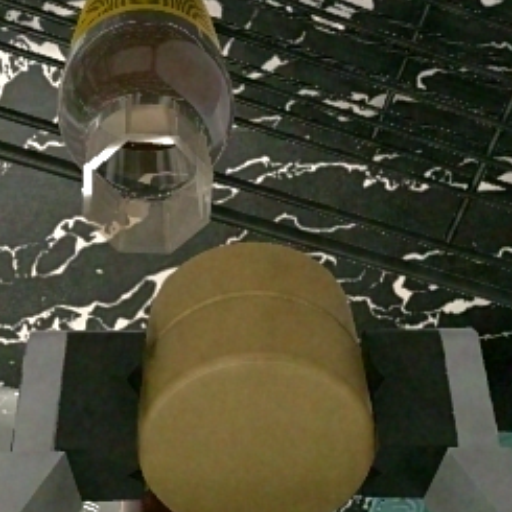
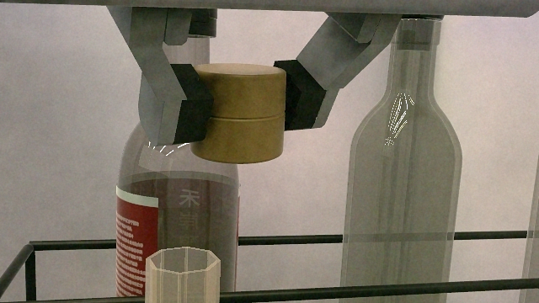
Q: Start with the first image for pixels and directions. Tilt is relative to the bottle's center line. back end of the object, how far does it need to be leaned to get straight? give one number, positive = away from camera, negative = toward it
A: -5°
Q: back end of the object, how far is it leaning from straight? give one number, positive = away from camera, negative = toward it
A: +5°
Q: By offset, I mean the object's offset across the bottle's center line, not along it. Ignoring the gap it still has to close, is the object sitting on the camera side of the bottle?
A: No
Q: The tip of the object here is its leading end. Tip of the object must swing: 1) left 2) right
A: 1
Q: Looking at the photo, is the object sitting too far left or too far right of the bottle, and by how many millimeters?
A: Too far right, 13.7 mm
